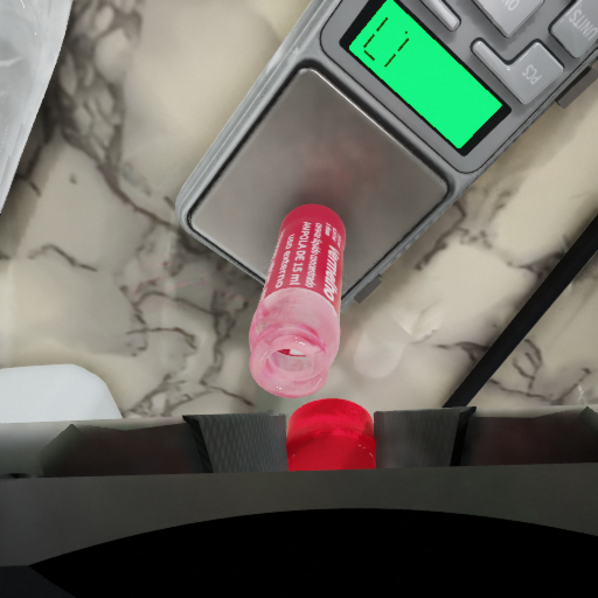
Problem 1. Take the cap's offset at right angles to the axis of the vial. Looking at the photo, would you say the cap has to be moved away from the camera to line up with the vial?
No

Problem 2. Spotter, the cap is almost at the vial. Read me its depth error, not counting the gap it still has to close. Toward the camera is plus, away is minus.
-6.2 mm

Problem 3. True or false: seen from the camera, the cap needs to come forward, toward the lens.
True

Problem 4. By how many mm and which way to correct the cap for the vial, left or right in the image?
9.1 mm left

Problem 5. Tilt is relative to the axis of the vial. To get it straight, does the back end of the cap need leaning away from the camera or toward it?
Toward the camera

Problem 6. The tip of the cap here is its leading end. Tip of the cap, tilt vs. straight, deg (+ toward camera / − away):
5°

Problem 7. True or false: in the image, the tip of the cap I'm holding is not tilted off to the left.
False

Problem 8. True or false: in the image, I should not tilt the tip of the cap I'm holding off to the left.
True

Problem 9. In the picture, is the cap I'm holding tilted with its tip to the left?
Yes
